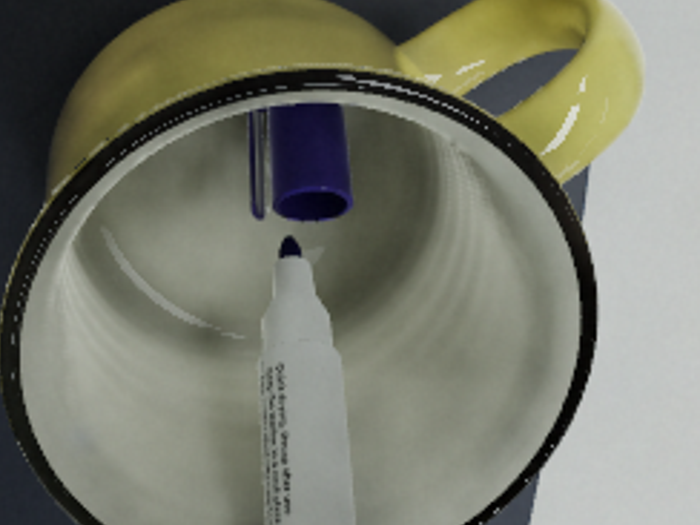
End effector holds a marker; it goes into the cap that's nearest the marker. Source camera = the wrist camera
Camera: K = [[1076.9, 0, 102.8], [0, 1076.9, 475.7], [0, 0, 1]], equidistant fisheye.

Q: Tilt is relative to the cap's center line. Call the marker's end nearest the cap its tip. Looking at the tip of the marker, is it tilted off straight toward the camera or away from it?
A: Away
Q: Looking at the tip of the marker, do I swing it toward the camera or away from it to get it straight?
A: Toward
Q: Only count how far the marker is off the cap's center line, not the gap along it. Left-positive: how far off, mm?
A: 5 mm
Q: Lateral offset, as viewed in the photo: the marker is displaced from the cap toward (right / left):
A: Left
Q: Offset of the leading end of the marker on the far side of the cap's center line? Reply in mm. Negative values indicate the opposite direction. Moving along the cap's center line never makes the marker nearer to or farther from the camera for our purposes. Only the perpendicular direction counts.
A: 3
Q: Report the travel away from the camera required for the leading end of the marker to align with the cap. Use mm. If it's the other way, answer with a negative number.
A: -3
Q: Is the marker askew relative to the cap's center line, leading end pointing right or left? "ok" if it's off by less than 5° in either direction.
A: ok
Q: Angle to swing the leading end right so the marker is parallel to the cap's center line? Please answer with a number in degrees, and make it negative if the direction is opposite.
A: 2
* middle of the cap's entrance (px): [313, 206]
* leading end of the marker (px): [288, 236]
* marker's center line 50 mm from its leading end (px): [307, 471]
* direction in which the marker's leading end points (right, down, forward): [0.03, -0.90, 0.44]
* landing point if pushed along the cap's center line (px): [287, 213]
